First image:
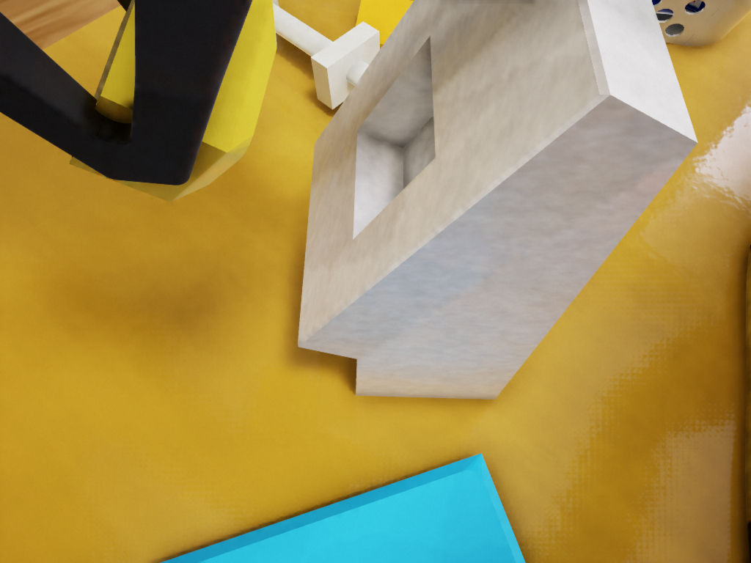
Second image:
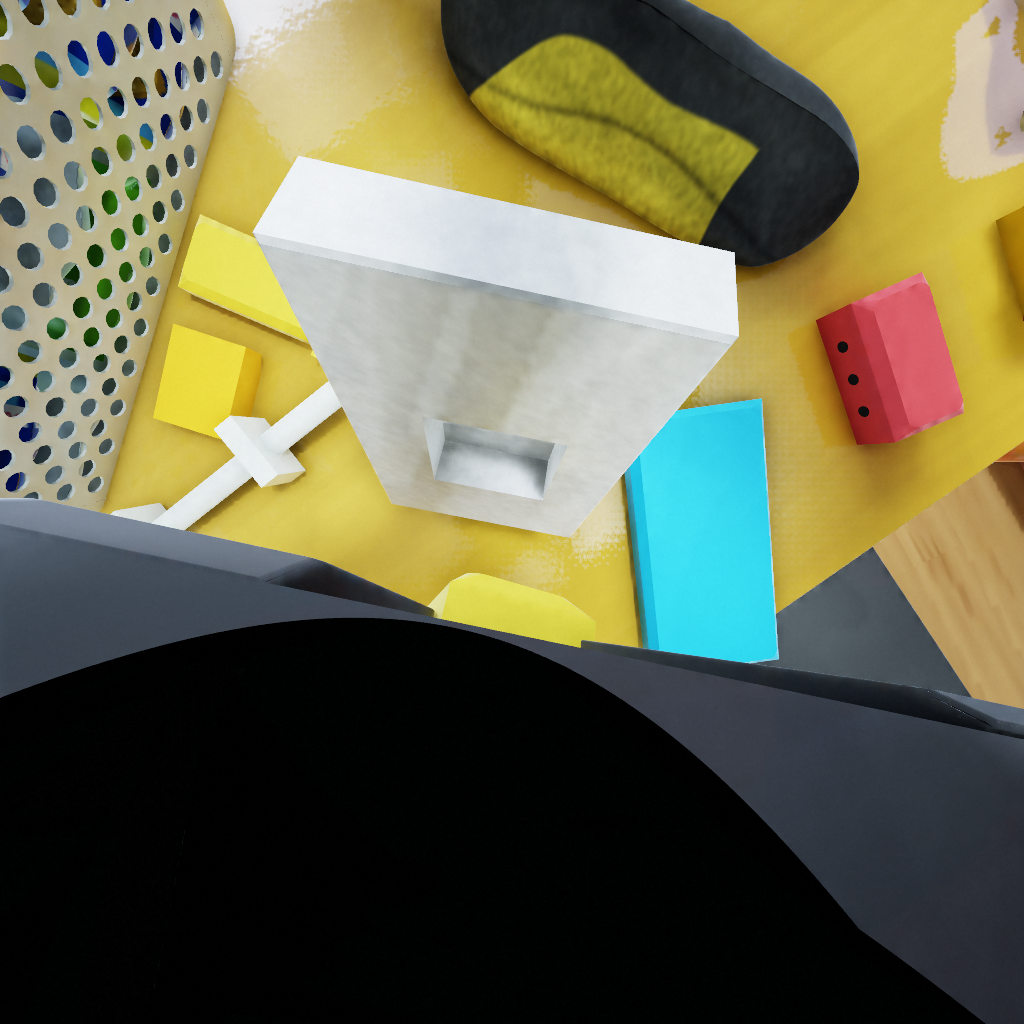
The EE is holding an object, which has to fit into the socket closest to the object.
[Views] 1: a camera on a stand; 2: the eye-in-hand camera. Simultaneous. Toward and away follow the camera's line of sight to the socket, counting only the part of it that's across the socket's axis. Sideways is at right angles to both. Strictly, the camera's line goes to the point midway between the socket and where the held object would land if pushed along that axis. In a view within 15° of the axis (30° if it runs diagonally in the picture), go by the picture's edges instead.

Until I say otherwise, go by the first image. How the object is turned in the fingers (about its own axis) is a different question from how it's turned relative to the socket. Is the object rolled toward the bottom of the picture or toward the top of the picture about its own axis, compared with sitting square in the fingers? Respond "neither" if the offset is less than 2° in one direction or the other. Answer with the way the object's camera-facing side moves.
down
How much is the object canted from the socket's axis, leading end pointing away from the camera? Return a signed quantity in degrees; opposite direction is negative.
5
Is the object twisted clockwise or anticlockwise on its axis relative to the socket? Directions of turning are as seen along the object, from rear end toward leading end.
clockwise
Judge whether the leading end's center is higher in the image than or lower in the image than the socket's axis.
lower
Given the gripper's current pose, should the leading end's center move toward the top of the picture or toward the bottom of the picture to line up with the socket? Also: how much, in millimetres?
up, 6.6 mm
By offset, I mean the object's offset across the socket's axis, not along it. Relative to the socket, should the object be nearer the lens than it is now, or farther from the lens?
Farther
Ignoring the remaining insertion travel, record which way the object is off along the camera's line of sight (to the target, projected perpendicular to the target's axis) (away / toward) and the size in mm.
Toward, 6.9 mm
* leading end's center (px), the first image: [239, 116]
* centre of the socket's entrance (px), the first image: [390, 141]
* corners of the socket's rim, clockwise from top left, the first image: [430, 35], [435, 157], [353, 239], [357, 130]
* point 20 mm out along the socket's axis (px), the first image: [310, 109]
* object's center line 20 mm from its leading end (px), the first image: [136, 66]
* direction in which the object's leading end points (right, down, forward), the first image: [0.80, 0.30, 0.52]
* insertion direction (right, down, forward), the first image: [0.87, 0.24, 0.43]
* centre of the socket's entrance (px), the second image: [491, 465]
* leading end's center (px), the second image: [503, 597]
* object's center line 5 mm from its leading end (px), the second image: [499, 617]
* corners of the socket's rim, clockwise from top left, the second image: [421, 416], [567, 445], [542, 500], [434, 479]
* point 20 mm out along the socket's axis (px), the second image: [477, 533]
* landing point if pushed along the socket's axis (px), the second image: [525, 471]
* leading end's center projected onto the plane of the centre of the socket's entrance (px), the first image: [390, 173]
